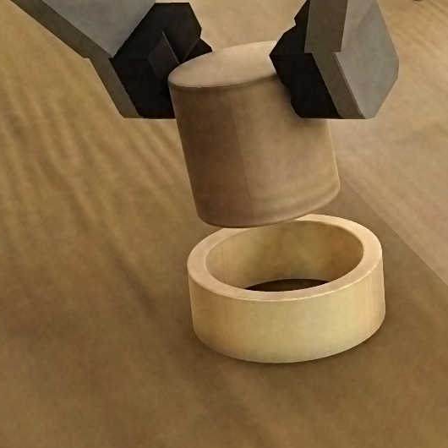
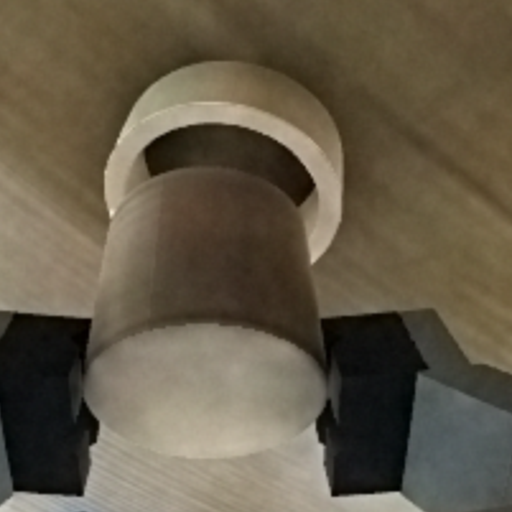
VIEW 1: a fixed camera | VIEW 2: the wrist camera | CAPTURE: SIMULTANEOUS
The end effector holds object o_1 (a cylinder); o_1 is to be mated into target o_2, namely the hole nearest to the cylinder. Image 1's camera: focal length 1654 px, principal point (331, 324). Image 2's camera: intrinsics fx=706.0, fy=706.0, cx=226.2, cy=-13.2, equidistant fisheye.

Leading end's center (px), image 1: (269, 201)
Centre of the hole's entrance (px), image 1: (284, 254)
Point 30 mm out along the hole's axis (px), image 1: (273, 118)
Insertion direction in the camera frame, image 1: [0.06, 0.88, 0.48]
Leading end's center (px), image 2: (207, 241)
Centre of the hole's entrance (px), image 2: (221, 206)
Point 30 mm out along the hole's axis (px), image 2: (190, 341)
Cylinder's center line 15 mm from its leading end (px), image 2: (206, 316)
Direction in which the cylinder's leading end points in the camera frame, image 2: [-0.01, -0.37, 0.93]
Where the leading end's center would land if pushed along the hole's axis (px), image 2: (220, 186)
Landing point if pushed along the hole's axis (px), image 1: (274, 263)

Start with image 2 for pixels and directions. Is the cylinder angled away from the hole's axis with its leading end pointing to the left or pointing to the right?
Left

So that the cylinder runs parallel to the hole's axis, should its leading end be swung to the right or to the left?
Right

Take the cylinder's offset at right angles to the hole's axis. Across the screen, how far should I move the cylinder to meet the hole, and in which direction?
0.9 mm to the right

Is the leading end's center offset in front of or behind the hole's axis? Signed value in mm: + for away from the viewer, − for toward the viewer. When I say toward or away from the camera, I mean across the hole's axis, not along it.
-4.1

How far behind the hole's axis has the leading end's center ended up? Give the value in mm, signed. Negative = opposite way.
-4.1
